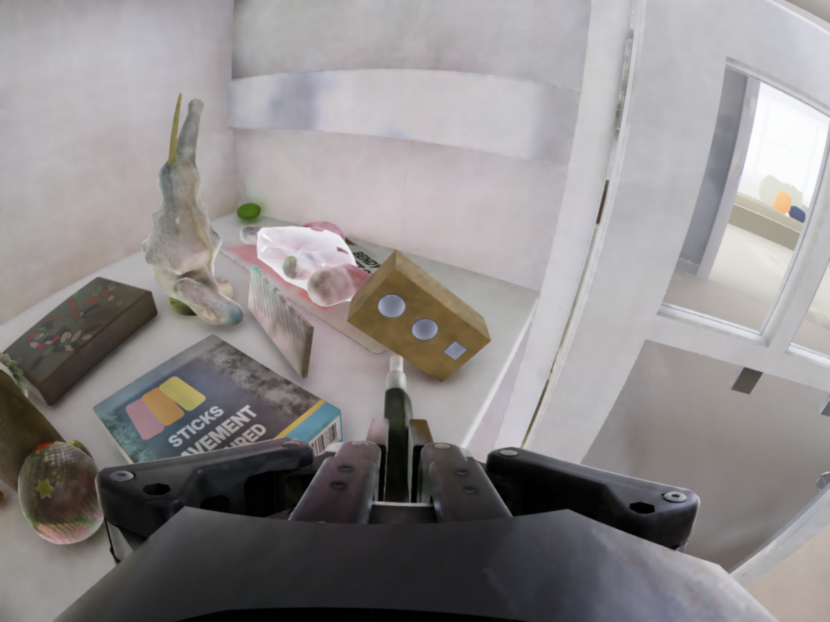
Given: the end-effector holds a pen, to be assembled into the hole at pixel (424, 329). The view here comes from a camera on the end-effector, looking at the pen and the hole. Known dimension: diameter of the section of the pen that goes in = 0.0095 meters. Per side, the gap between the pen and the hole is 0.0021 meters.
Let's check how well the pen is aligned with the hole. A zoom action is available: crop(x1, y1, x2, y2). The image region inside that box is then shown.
crop(310, 280, 460, 430)
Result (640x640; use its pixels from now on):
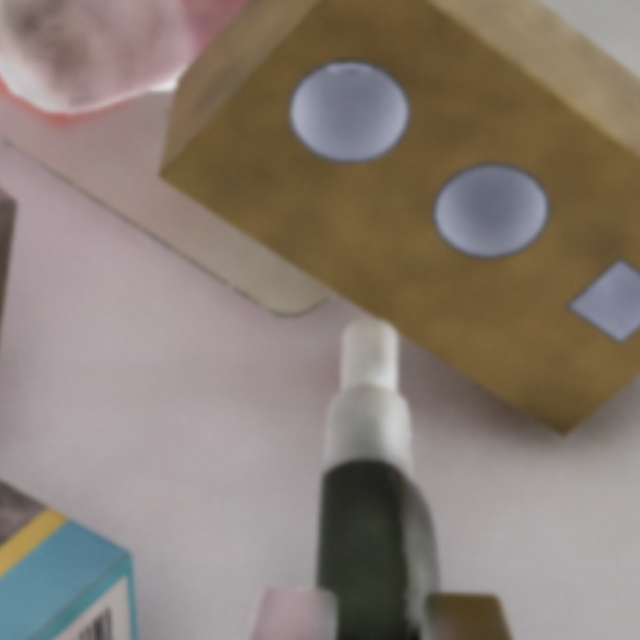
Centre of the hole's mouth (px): [491, 211]
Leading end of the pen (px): [370, 334]
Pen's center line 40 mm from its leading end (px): [369, 630]
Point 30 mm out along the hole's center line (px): [507, 368]
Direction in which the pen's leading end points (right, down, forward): [-0.03, -0.64, 0.77]
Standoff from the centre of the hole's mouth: 23.3 mm
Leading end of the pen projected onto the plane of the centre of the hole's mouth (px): [369, 216]

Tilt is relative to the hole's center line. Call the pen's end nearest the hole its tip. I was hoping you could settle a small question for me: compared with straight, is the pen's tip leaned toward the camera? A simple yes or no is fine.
Yes

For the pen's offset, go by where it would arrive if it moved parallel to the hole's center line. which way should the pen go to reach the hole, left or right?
right

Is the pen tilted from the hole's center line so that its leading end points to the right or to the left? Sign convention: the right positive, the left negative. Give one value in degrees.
+1
